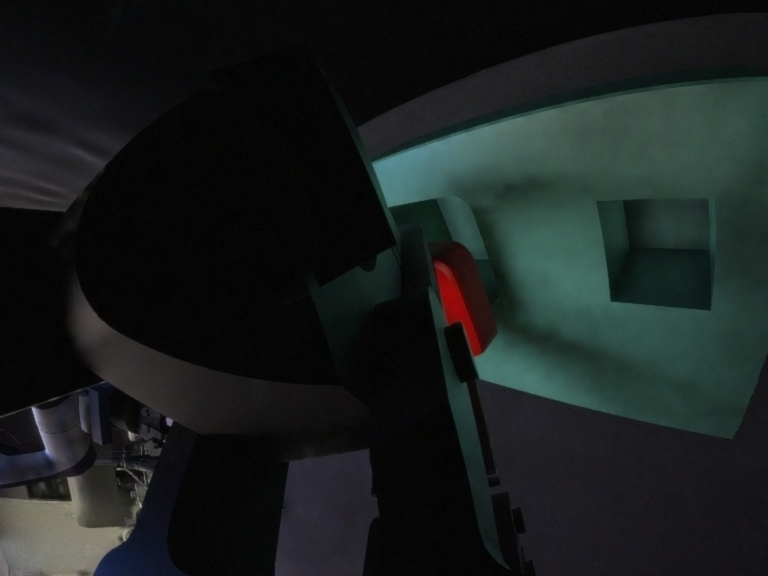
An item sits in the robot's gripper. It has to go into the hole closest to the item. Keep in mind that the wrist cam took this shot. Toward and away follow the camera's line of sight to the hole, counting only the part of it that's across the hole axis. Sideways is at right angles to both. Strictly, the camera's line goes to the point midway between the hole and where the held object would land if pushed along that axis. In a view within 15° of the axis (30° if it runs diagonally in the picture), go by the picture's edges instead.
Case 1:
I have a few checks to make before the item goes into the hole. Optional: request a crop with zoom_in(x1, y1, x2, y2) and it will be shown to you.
zoom_in(310, 120, 610, 420)
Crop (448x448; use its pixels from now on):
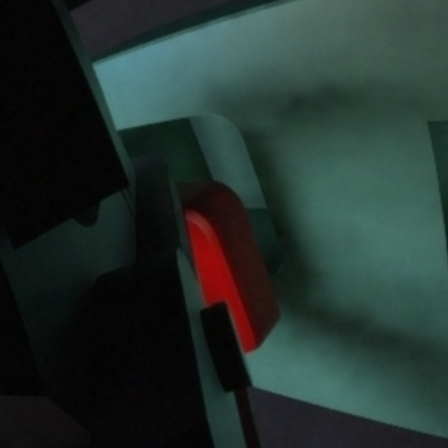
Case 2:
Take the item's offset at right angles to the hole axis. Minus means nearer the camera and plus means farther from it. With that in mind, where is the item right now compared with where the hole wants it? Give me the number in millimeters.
-2.8 mm
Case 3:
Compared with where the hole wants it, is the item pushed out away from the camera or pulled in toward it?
Pulled in
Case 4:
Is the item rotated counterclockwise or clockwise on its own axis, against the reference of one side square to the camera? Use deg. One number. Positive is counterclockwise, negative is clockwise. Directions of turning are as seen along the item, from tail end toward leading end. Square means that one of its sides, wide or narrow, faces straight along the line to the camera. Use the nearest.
-34
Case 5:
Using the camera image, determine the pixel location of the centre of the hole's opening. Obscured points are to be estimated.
(193, 200)
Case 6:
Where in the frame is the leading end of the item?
(198, 252)
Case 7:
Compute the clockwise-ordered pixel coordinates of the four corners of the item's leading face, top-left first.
(113, 184), (237, 175), (288, 326), (170, 306)
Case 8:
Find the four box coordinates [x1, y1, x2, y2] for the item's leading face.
[113, 175, 288, 326]
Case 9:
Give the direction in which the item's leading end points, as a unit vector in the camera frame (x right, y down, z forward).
[0.66, -0.56, 0.49]
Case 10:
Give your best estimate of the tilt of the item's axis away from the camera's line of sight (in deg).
53 degrees
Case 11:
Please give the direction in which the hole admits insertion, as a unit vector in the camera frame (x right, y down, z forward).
[0.67, -0.57, 0.48]
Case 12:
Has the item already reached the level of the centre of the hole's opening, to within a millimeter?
no
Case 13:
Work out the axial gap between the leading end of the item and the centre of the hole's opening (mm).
8.7 mm
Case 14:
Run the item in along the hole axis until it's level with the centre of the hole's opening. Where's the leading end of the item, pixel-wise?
(228, 222)
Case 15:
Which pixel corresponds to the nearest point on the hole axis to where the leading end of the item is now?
(161, 228)
